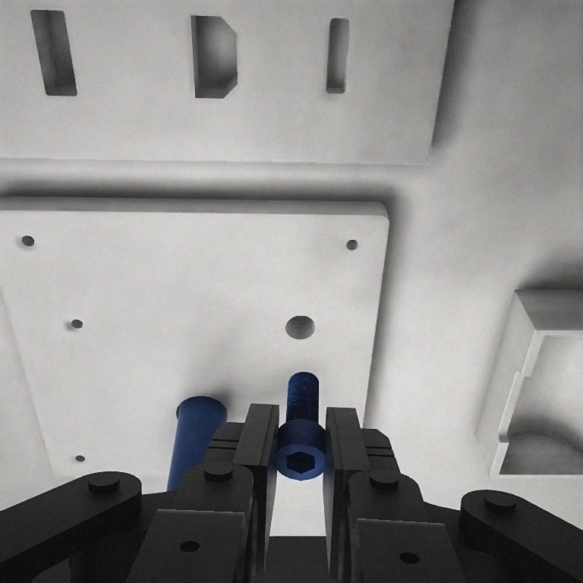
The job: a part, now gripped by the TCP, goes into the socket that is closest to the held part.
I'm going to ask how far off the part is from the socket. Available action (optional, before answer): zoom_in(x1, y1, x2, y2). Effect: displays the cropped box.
zoom_in(180, 270, 420, 510)
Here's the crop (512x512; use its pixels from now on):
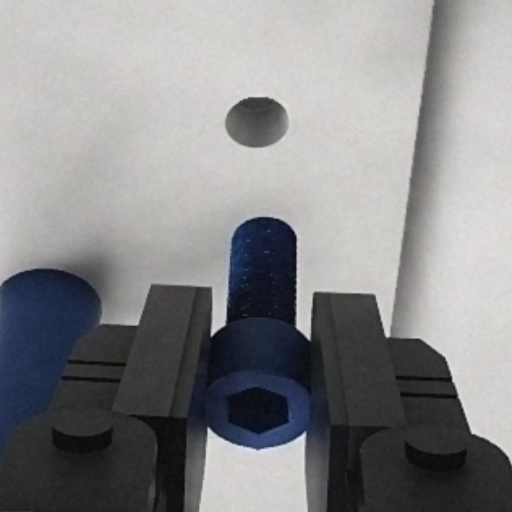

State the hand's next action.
Swing the part's back end 4 degrees right, pivoting on its leading end. Move the part 2.5 mm away from the camera. Then slide it straight in.

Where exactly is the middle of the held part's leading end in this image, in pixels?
(264, 238)

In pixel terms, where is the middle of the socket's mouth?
(257, 123)

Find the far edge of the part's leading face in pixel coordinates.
(265, 263)

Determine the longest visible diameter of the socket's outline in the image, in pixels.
63 px

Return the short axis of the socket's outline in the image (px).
49 px

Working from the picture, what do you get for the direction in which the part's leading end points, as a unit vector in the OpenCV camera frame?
[0.04, -0.55, 0.83]

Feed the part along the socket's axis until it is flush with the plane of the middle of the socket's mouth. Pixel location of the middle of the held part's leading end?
(257, 109)

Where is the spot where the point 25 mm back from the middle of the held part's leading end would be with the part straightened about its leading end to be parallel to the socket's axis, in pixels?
(272, 392)
